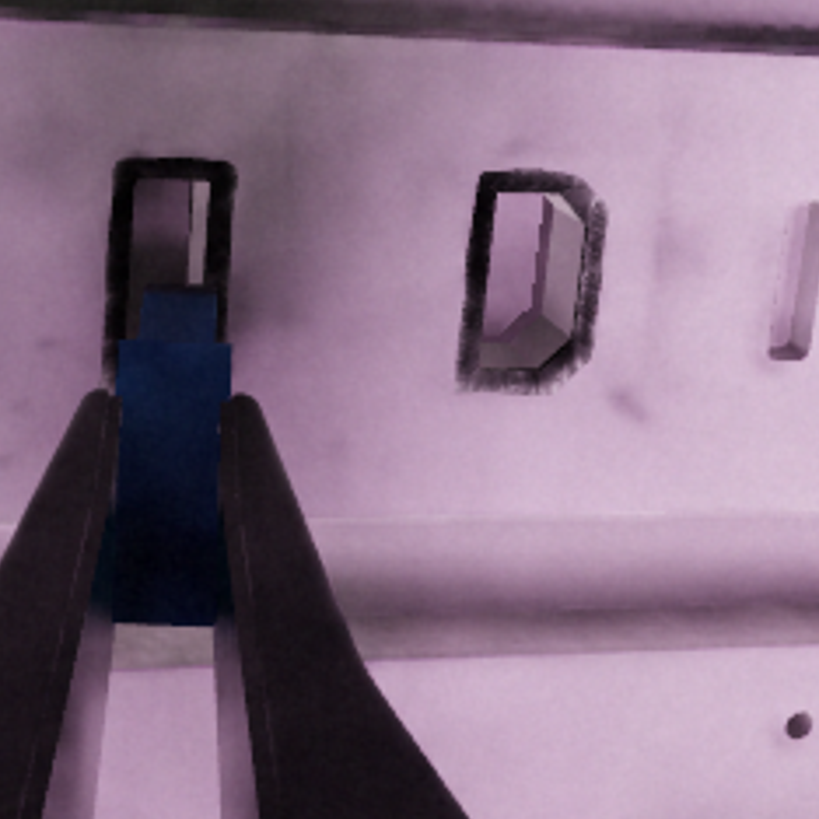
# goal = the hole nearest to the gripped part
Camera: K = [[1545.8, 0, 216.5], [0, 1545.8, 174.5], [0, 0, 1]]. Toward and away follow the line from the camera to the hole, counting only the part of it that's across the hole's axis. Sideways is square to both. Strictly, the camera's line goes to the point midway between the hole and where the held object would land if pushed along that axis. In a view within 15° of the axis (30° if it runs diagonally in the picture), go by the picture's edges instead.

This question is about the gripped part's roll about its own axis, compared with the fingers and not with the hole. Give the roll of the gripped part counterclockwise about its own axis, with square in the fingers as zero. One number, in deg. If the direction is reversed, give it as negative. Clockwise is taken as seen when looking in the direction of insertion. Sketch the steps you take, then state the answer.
Across its leading end, its midline runs from [143, 370] to [213, 373]
Square in the fingers, that would run from [143, 370] to [213, 373]
So it's rolled about 0°
=> 0
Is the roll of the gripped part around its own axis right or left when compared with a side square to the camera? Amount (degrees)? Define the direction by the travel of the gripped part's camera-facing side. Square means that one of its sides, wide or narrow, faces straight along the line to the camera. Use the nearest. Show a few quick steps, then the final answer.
Across its leading end, its midline runs from [143, 370] to [213, 373]
Square to the camera, that would run from [143, 369] to [213, 374]
So it's rolled about 2° left
=> 2° left
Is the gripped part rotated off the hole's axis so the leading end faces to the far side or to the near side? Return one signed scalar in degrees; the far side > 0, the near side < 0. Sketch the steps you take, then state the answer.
Leading end at [178, 371]
20 mm back along its center line: [168, 517]
If it were straight, that would be at [219, 460]
The difference has a component of 33.3 px to the far side
At about 11.74 px/mm, that's 33.3 / 11.74 = 2.8 mm
Its tail end leans asin(2.8 / 20) = 8° that way, so its leading end points to the near side
=> -8
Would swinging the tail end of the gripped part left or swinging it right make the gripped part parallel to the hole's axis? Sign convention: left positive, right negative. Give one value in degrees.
-16
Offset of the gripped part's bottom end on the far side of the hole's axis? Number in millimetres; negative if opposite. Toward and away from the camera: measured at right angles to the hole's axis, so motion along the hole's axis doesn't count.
5.0
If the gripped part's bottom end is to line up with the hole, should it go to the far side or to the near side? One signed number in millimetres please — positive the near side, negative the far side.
5.0
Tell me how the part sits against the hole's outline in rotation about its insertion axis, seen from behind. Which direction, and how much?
Counterclockwise, 3 degrees
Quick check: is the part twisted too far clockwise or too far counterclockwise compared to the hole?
counterclockwise
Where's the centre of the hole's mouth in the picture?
[166, 278]
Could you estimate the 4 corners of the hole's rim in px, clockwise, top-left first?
[134, 177], [212, 180], [198, 375], [122, 375]
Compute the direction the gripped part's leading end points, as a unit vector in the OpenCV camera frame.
[0.02, -0.46, 0.89]
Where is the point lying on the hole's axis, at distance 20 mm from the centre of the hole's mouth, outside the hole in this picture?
[203, 347]
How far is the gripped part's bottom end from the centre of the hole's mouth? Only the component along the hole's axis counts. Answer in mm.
9.8 mm
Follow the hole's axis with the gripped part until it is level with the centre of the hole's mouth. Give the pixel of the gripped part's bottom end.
[162, 336]
